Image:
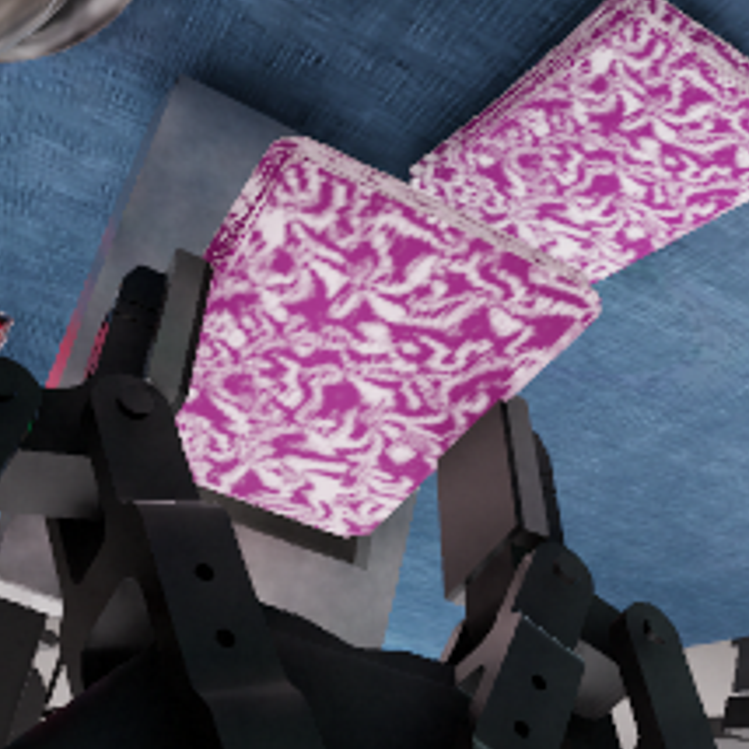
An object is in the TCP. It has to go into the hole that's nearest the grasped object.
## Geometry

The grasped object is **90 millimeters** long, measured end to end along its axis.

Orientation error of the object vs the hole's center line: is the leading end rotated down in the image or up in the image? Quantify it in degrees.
15° down
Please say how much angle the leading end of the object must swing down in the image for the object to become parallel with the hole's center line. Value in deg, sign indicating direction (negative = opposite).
-15
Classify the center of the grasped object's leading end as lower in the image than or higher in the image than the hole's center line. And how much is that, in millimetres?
2.9 mm higher
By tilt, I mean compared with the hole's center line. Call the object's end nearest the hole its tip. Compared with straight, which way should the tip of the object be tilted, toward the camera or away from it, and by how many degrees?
Away from the camera, 10°
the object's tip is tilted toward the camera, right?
yes
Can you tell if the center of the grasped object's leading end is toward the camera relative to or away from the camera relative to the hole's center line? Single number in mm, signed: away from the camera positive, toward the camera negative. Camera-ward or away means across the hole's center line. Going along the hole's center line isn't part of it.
-1.4
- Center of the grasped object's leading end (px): [230, 487]
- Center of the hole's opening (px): [233, 500]
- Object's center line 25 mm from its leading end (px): [279, 428]
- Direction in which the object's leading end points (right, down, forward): [-0.44, 0.55, 0.71]
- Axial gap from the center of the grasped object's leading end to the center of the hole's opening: 4.2 mm
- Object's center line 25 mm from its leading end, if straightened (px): [279, 464]
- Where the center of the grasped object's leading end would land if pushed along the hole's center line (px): [222, 491]
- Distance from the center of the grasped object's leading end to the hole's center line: 3.2 mm
